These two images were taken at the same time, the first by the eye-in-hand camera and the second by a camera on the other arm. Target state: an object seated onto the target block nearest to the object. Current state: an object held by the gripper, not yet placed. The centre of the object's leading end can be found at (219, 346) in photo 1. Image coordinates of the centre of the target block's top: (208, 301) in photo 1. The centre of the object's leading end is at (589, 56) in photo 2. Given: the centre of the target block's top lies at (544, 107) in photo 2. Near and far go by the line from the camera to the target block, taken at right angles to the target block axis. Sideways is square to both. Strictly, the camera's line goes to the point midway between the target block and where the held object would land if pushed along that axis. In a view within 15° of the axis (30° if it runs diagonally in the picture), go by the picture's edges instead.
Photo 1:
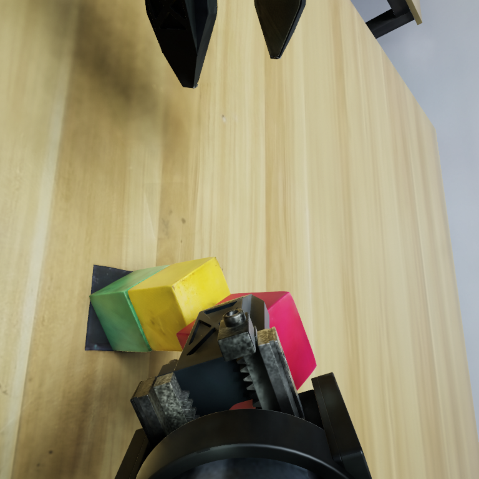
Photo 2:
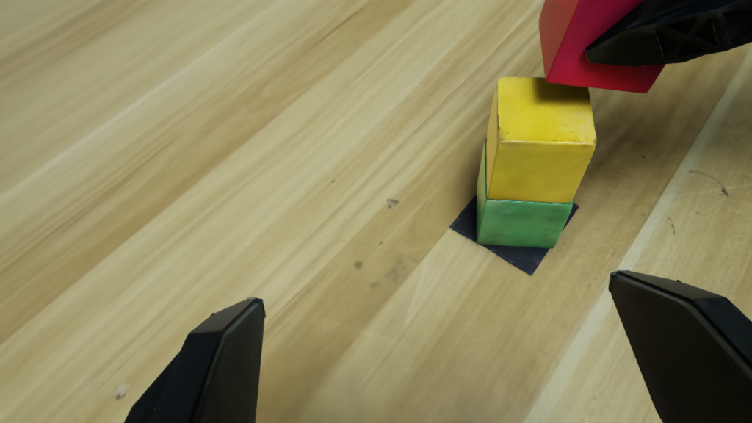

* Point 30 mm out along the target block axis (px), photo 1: (251, 298)
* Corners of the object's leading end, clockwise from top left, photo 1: (174, 333), (230, 292), (256, 358), (206, 407)
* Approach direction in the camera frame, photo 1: [-0.76, 0.16, 0.63]
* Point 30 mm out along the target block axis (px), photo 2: (562, 47)
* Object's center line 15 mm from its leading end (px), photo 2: (604, 24)
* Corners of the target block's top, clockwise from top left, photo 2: (495, 75), (587, 77), (600, 145), (498, 141)
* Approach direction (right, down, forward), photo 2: [0.06, 0.57, 0.82]
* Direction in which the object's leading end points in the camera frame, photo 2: [-0.05, 0.56, 0.82]
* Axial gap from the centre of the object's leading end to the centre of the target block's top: 12.9 mm
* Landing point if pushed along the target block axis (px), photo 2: (580, 80)
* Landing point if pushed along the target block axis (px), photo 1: (201, 346)

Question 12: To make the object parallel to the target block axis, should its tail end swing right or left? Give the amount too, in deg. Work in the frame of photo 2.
5.7 degrees left

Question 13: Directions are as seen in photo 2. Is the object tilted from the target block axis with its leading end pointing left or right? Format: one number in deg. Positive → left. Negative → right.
5.7

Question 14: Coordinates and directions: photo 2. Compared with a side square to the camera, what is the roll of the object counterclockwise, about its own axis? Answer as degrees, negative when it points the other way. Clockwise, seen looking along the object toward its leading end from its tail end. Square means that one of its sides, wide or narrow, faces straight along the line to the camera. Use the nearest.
22.9

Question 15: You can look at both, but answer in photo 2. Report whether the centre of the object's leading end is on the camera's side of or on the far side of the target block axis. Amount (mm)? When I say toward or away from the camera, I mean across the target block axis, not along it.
21.2 mm to the far side

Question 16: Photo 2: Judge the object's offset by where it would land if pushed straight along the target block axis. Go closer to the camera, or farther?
Closer.

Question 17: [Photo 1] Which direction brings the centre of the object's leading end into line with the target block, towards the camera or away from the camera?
Away

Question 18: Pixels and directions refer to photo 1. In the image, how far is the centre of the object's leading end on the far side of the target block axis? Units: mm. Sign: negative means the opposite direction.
-5.6
